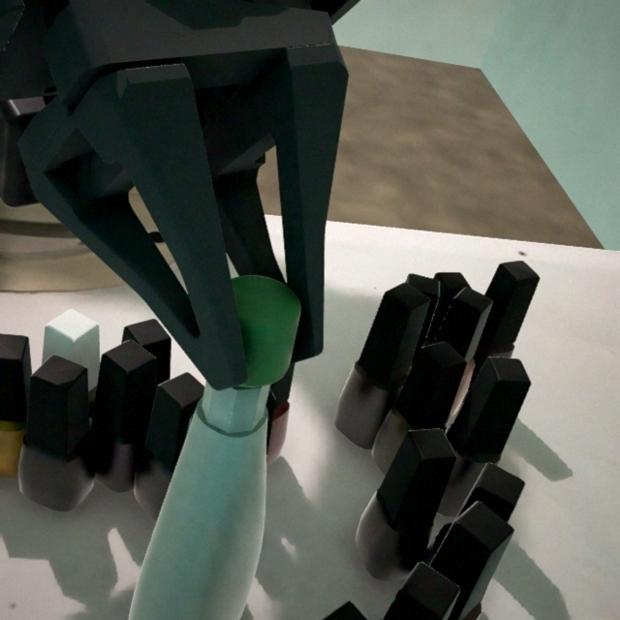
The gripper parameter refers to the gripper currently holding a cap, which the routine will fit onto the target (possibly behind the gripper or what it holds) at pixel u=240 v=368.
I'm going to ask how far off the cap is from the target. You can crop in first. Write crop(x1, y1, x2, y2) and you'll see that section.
crop(170, 240, 360, 430)
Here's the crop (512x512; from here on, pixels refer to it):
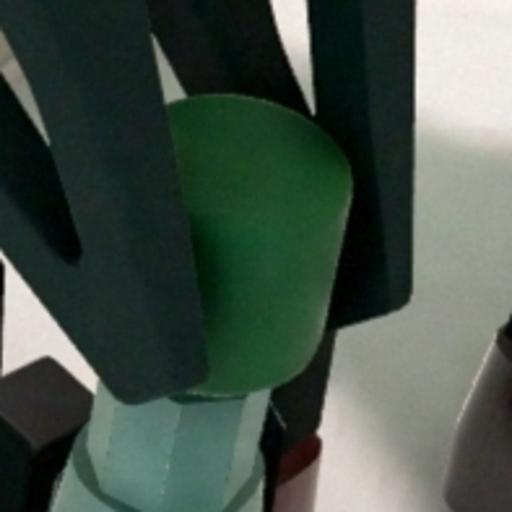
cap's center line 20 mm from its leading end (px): [235, 171]
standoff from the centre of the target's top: 4 mm
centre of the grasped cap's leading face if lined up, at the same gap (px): [197, 316]
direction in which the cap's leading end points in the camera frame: [-0.17, 0.79, 0.59]
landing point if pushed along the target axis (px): [203, 356]

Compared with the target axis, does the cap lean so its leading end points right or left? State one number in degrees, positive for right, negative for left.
1
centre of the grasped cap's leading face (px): [209, 327]

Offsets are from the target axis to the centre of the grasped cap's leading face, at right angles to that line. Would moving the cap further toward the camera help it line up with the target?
No
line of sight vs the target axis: 48°
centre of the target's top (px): [191, 345]

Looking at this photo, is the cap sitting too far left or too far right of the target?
It's sitting too far right.

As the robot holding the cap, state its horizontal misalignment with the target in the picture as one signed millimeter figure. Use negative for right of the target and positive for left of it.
-1 mm
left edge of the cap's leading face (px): [99, 307]
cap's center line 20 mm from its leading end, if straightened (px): [240, 174]
